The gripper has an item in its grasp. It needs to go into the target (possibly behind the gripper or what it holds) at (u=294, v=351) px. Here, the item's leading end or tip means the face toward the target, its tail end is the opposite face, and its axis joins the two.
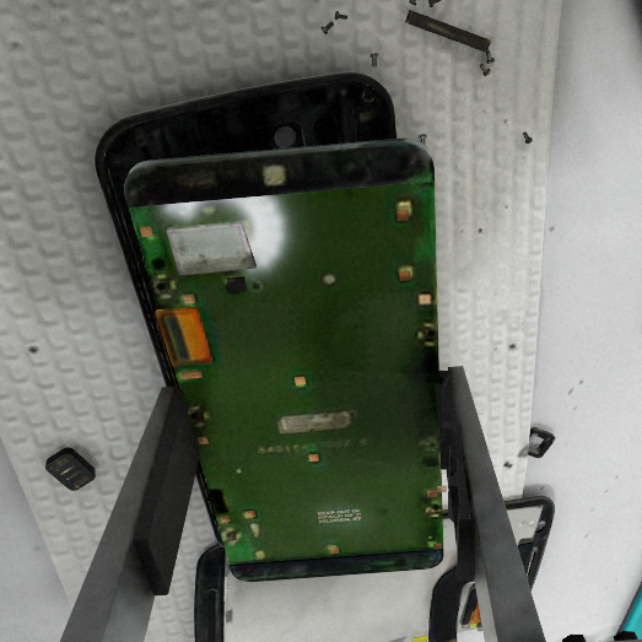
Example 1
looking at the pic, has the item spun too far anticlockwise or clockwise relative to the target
clockwise
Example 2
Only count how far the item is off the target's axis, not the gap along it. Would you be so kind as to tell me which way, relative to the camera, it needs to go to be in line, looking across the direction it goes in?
Toward the camera
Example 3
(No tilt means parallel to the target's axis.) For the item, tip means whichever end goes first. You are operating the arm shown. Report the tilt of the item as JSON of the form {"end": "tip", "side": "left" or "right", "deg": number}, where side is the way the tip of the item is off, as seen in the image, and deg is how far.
{"end": "tip", "side": "right", "deg": 16}
